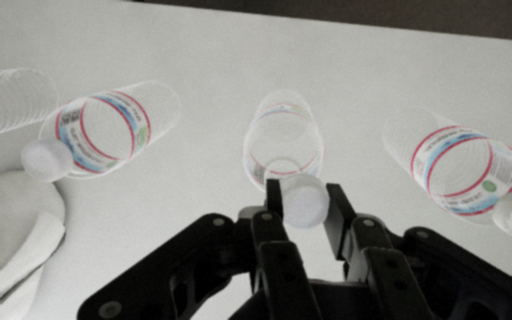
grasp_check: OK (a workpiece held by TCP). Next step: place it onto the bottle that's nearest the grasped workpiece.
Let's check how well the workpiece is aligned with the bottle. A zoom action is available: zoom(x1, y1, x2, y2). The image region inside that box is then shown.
zoom(230, 120, 370, 260)
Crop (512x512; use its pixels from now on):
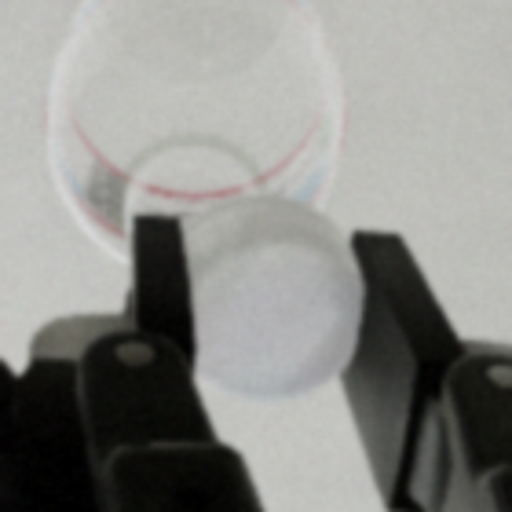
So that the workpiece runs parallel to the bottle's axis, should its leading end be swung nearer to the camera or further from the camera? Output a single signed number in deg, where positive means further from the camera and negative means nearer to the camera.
-1
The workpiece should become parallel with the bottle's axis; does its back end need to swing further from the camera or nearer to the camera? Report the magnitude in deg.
further, 1°
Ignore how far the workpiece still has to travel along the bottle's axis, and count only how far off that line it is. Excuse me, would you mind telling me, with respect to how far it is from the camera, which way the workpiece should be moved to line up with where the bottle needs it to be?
Farther from the camera
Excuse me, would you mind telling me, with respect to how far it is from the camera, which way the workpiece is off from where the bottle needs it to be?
Too near the camera
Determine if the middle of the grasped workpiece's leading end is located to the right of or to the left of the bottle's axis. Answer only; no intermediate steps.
right
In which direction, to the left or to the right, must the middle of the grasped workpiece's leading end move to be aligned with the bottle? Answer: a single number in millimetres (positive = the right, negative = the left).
-10.1
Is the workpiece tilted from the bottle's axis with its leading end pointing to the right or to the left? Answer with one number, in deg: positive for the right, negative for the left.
-3
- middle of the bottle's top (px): (192, 234)
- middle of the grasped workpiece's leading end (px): (259, 282)
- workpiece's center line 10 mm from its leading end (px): (267, 314)
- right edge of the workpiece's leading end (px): (356, 276)
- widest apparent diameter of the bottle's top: 135 px
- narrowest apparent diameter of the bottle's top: 121 px
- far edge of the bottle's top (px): (195, 294)
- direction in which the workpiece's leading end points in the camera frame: [0.03, -0.34, 0.94]
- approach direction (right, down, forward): [0.09, -0.35, 0.93]
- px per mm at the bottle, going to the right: 6.0
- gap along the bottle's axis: 22.1 mm
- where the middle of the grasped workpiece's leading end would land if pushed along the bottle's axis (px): (252, 220)
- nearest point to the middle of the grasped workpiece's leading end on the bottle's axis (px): (191, 297)
